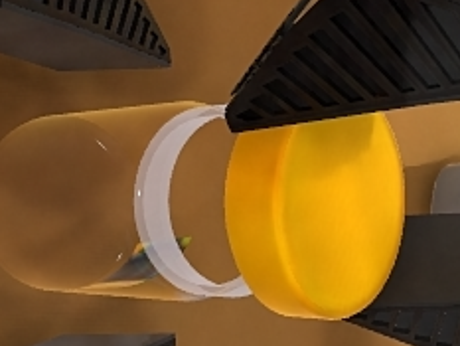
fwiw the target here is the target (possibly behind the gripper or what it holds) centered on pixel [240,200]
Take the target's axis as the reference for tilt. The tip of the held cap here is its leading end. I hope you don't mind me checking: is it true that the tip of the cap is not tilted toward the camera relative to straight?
No
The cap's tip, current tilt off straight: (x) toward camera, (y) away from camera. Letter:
x
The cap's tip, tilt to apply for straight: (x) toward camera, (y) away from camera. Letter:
y
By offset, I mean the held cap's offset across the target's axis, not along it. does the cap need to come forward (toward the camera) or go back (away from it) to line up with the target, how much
forward, 2 mm
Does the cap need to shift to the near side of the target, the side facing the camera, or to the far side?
near
